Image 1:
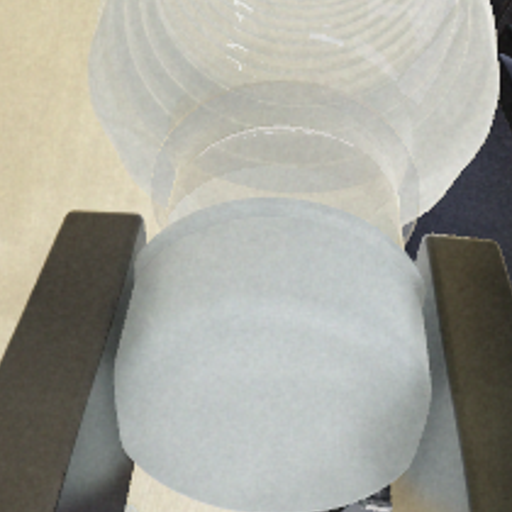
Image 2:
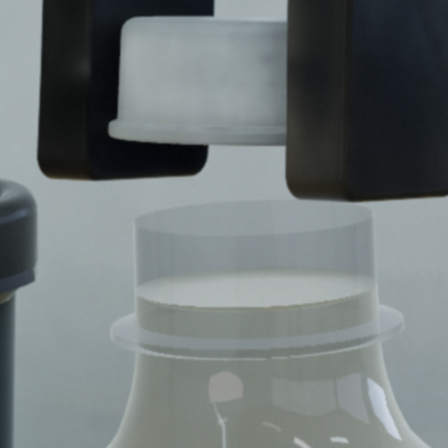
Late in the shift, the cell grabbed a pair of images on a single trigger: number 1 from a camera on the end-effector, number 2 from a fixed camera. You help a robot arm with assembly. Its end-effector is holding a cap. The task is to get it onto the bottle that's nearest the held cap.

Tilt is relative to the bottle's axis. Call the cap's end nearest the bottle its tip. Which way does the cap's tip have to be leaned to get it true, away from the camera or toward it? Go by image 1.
Toward
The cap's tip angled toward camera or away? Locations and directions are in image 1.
away
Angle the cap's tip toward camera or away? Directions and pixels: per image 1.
toward
